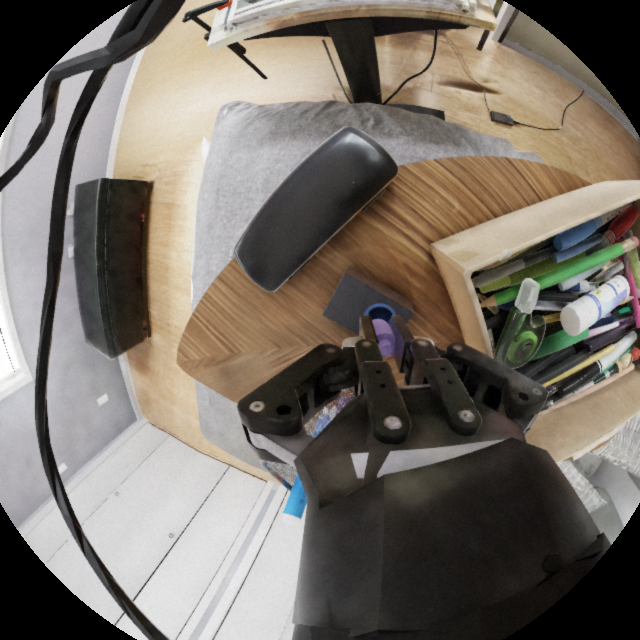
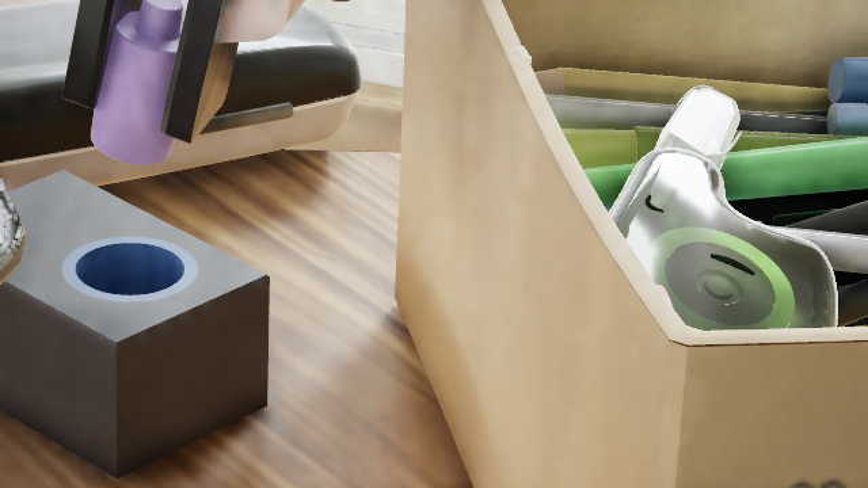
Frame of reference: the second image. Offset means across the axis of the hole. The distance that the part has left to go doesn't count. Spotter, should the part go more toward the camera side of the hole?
Yes
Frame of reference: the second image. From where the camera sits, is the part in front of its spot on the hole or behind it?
behind
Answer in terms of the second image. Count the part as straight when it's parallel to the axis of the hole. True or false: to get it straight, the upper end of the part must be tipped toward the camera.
False
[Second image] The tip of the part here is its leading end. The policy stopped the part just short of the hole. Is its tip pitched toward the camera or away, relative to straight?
Its tip is pitched away from the camera.
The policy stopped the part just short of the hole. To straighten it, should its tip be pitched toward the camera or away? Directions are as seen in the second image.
Its tip should be pitched toward the camera.
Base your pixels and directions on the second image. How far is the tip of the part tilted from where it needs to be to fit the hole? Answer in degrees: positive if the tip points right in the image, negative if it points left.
-11.4°
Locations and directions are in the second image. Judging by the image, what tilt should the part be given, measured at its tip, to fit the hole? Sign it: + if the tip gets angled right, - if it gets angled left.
11.4°
